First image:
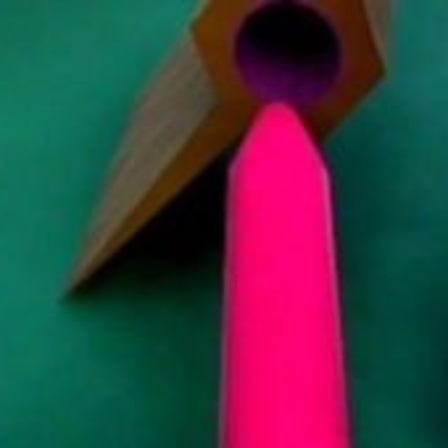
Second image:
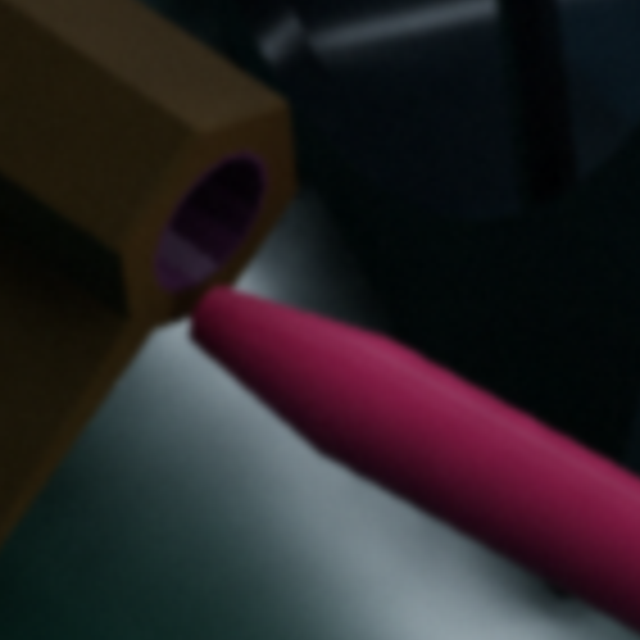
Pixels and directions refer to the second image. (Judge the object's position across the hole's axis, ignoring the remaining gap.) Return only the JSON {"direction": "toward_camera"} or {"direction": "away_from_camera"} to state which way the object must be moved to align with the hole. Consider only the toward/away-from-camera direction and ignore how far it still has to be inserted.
{"direction": "toward_camera"}
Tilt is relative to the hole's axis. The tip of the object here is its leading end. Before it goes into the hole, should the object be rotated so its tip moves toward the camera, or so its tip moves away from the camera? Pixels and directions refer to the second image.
It should be rotated so its tip moves away from the camera.
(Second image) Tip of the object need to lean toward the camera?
No
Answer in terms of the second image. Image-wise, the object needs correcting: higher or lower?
Higher
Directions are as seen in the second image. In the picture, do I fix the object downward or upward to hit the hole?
Fix it upward in the picture.
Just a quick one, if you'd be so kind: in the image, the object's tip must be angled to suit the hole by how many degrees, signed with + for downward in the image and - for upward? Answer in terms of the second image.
-5.0°
